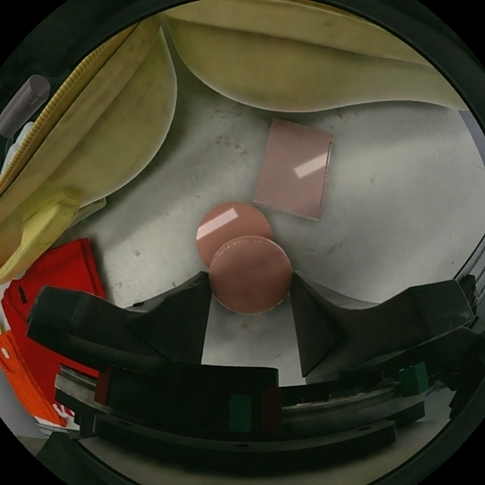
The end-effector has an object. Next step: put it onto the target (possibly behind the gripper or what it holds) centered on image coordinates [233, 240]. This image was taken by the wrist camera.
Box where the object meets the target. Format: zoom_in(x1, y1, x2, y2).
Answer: zoom_in(130, 130, 360, 360)
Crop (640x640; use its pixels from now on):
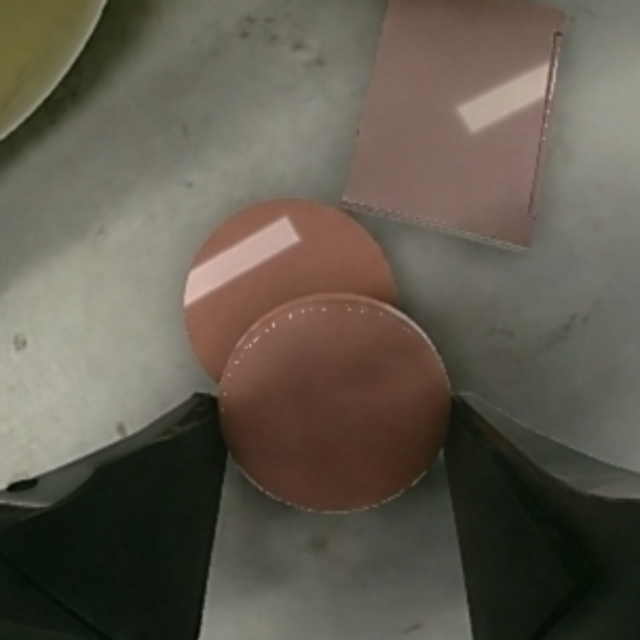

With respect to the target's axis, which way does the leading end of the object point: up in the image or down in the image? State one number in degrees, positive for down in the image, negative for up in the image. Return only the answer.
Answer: -13

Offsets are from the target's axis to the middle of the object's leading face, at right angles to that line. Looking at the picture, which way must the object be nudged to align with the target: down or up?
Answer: Up

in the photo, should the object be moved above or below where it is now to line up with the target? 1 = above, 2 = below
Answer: 1

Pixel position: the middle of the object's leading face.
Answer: (334, 403)

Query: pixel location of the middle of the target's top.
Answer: (288, 306)

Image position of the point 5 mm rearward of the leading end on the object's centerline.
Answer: (334, 411)

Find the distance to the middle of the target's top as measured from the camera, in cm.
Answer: 14.9 cm

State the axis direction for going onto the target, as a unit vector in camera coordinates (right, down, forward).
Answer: [0.04, -0.02, 1.00]

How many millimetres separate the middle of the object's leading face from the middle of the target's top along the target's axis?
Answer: Hard to tell when looking along the axis: about 0 to 16 mm. A side view would help.

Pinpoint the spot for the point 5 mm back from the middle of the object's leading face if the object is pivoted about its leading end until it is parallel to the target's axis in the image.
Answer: (334, 407)

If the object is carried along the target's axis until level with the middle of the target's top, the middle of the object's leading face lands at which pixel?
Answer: (334, 399)
